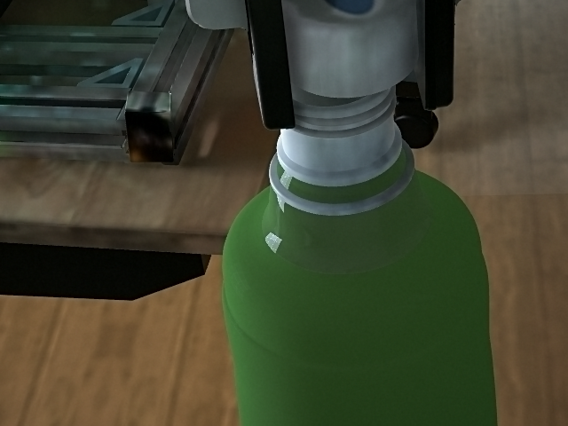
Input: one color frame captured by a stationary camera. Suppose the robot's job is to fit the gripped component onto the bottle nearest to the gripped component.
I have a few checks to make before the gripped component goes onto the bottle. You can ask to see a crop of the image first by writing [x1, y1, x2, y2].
[210, 0, 480, 270]
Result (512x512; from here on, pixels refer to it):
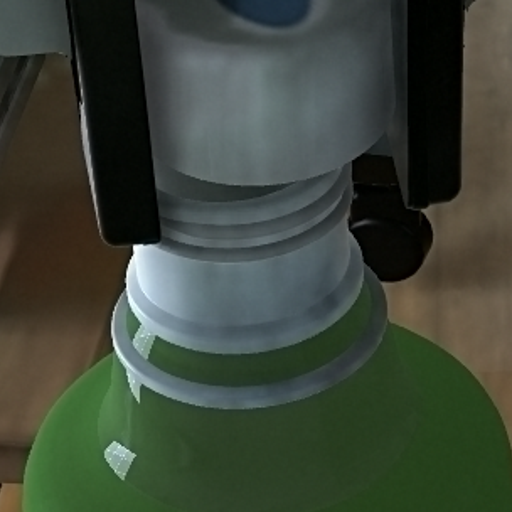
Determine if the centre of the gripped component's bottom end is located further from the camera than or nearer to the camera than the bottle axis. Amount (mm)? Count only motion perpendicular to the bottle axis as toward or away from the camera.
1.4 mm nearer
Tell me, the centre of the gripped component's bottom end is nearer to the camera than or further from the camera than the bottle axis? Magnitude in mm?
1.4 mm nearer
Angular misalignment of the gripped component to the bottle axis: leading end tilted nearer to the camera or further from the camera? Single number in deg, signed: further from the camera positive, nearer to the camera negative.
3
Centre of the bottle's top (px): (230, 145)
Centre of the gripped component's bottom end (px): (264, 106)
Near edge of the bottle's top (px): (235, 209)
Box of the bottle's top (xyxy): [121, 85, 342, 209]
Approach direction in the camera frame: [0.10, 0.77, 0.63]
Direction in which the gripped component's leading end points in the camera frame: [0.10, 0.74, 0.67]
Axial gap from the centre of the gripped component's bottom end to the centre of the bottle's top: 5.7 mm
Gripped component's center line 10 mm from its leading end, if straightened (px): (258, 31)
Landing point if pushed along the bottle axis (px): (267, 148)
